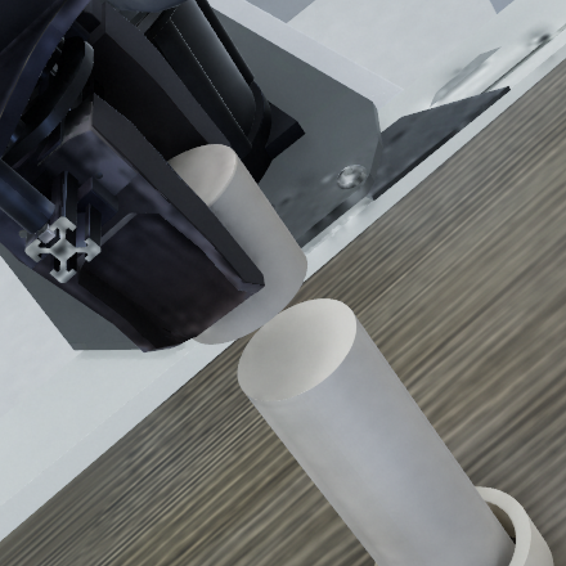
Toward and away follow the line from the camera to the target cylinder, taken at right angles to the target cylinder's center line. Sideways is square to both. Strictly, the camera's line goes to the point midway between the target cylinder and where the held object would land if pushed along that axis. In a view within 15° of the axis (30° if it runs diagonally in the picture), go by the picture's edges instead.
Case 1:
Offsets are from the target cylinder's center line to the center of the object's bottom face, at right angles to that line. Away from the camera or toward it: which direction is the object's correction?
Toward the camera.
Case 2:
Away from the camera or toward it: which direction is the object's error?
Away from the camera.
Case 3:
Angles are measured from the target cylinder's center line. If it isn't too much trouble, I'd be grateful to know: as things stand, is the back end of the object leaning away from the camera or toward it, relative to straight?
Away
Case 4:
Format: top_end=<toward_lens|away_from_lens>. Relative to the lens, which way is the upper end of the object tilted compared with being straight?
top_end=away_from_lens
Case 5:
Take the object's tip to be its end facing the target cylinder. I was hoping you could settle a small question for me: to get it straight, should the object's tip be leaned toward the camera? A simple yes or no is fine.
No
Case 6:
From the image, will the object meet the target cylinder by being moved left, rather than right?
No
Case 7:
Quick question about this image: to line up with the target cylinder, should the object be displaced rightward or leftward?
It should be displaced rightward.
